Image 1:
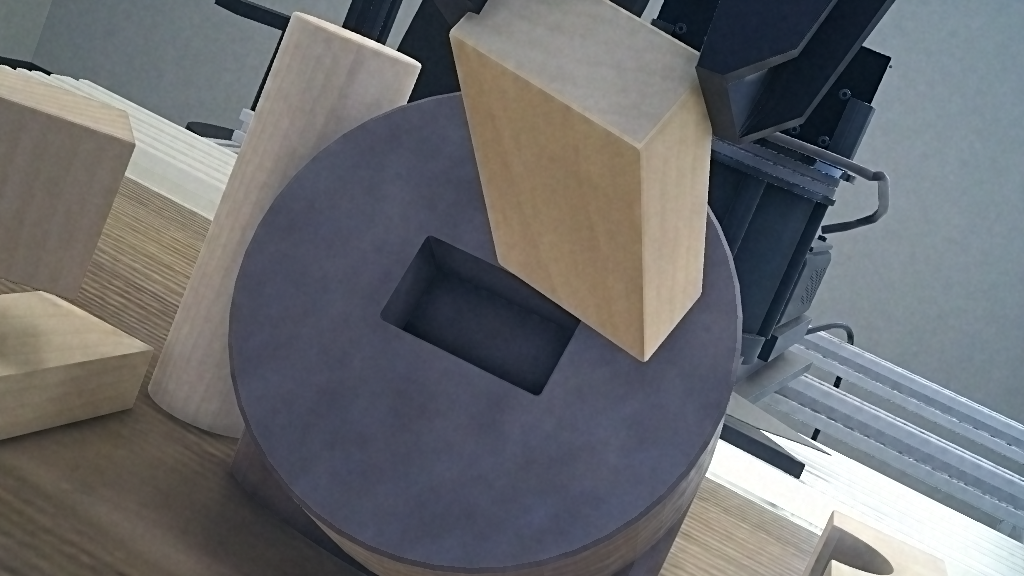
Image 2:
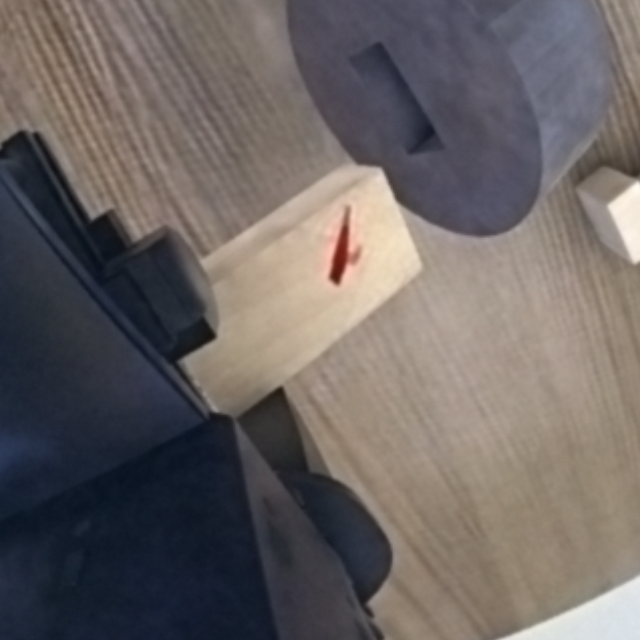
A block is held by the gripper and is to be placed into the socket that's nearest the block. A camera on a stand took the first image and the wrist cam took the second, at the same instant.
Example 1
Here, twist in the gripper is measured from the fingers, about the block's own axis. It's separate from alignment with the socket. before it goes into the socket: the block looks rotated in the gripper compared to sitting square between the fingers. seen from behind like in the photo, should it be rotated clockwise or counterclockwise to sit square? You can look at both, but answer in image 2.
counterclockwise

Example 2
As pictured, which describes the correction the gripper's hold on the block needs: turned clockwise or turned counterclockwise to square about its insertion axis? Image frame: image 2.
It needs to be turned counterclockwise.

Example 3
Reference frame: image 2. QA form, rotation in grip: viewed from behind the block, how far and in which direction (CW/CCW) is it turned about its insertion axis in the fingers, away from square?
11° CW

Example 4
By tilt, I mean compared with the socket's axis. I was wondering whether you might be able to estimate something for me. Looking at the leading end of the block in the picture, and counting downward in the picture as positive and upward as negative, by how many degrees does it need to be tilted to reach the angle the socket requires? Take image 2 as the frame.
-2°

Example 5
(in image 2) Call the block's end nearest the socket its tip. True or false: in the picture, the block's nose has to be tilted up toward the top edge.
True

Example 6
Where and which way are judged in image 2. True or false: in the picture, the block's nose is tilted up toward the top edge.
False

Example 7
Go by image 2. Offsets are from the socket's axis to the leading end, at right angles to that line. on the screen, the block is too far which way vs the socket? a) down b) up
a

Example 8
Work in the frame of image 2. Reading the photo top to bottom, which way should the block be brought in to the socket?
Toward the top

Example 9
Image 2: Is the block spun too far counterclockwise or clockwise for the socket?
Clockwise

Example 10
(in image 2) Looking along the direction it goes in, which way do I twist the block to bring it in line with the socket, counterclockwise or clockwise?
Twist it 10° counterclockwise.

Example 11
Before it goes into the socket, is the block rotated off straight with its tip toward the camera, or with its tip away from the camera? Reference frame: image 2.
It's rotated with its tip away from the camera.

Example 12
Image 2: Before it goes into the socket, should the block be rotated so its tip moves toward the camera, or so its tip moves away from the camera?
It should be rotated so its tip moves toward the camera.

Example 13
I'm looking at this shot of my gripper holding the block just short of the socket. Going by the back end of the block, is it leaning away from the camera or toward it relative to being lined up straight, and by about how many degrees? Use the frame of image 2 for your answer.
Toward the camera, 4°

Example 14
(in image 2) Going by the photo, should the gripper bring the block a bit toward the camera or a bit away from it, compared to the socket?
A bit away from the camera, 1.3 mm.

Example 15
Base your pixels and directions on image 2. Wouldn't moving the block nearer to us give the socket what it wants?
No

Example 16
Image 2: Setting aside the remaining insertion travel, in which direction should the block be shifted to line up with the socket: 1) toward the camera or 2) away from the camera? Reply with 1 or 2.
2
